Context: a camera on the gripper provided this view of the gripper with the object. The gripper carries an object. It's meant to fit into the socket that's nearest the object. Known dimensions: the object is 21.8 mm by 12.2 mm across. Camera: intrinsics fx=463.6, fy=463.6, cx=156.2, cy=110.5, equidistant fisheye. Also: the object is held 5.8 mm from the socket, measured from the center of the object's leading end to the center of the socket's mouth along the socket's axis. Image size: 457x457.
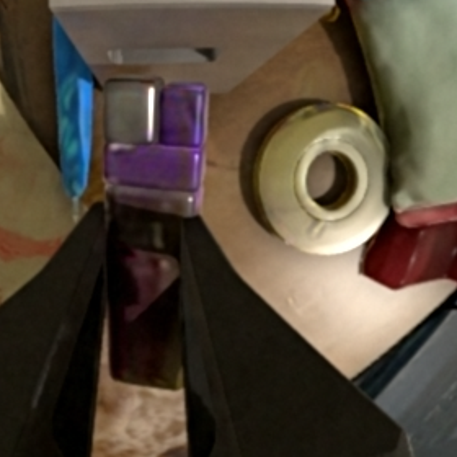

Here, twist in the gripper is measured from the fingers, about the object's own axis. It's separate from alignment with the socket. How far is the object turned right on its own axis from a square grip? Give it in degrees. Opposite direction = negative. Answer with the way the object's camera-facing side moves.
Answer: -11.3
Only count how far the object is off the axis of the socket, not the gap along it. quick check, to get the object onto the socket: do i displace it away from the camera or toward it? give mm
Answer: away from the camera, 5.5 mm
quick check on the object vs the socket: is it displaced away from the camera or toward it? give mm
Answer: toward the camera, 5.5 mm
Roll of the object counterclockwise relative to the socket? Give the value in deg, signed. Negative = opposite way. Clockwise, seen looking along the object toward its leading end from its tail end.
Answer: 12.1
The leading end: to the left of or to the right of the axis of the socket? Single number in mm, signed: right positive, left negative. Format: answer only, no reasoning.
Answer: -2.0
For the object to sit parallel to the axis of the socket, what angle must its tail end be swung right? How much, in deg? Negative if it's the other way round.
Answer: 3.3
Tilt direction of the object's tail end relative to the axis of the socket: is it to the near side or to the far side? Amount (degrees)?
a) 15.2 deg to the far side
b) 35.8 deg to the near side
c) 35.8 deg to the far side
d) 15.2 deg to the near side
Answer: a
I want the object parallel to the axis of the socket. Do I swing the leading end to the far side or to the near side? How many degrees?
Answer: Far side, 15.2 deg
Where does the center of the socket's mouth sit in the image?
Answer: (164, 56)
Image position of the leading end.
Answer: (156, 77)
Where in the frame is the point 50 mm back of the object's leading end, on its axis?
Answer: (150, 282)
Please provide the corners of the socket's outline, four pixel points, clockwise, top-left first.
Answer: (106, 50), (224, 47), (214, 62), (112, 64)
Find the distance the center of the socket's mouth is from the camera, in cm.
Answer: 10.7 cm
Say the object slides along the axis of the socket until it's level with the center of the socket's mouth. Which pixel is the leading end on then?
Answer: (155, 51)
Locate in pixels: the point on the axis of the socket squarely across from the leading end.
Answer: (165, 81)
